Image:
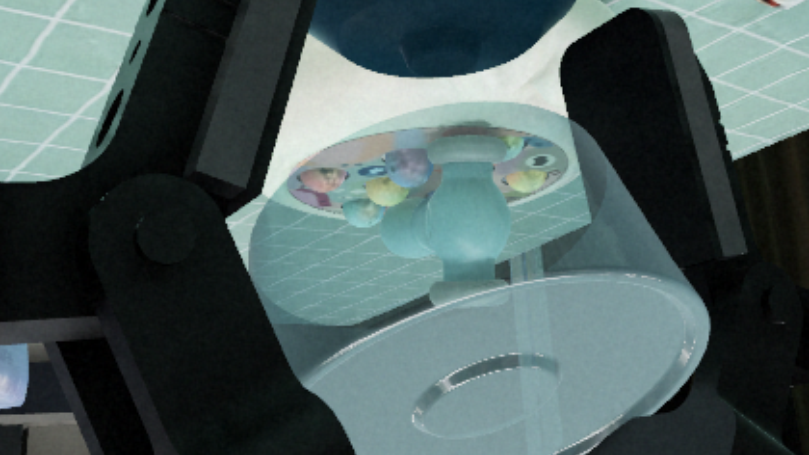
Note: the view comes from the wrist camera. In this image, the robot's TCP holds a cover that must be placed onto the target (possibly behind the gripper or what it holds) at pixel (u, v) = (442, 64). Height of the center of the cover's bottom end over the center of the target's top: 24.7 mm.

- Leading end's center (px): (436, 227)
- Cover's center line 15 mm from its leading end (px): (466, 325)
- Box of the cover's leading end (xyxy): [247, 100, 608, 328]
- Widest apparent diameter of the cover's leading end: 372 px
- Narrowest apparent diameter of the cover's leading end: 209 px
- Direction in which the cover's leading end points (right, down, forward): [-0.31, -0.73, 0.61]
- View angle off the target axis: 65°
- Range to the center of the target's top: 14.2 cm
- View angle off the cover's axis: 56°
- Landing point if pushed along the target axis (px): (423, 56)

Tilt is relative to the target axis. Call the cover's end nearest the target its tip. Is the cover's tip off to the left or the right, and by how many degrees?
The left, 11°

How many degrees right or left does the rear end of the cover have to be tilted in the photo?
11° left.

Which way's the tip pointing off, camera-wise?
Away from the camera.

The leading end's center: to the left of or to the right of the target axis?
Left

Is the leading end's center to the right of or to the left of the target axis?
Left

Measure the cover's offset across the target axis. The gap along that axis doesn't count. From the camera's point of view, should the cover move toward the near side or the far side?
Toward the far side.

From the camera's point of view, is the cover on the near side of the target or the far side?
The near side.
